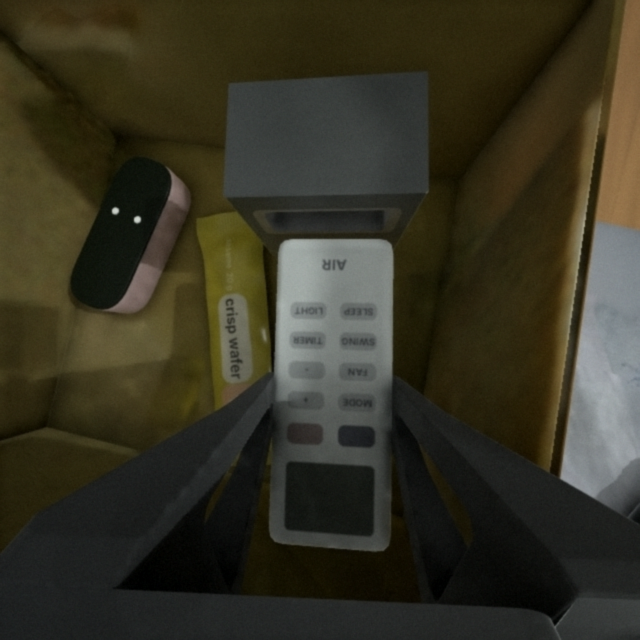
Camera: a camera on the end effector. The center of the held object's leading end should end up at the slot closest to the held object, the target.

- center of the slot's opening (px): (326, 222)
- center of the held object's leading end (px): (335, 244)
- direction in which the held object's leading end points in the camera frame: [0.02, -1.00, 0.06]
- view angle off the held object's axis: 70.6°

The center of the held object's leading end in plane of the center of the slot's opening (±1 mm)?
no
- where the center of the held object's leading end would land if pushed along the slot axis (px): (335, 225)
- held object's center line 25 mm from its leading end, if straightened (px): (334, 301)

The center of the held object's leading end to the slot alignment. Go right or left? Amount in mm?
3.8 mm left

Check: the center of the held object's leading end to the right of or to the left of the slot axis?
right

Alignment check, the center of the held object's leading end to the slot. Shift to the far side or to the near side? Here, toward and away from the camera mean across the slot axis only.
near side

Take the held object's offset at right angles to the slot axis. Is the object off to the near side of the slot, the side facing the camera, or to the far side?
far

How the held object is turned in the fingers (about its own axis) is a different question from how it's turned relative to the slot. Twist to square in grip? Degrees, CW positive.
+2.8°

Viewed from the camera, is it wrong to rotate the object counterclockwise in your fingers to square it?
Yes

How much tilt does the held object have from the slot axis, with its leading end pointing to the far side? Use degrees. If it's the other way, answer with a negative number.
-0.6
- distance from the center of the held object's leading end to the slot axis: 4.6 mm
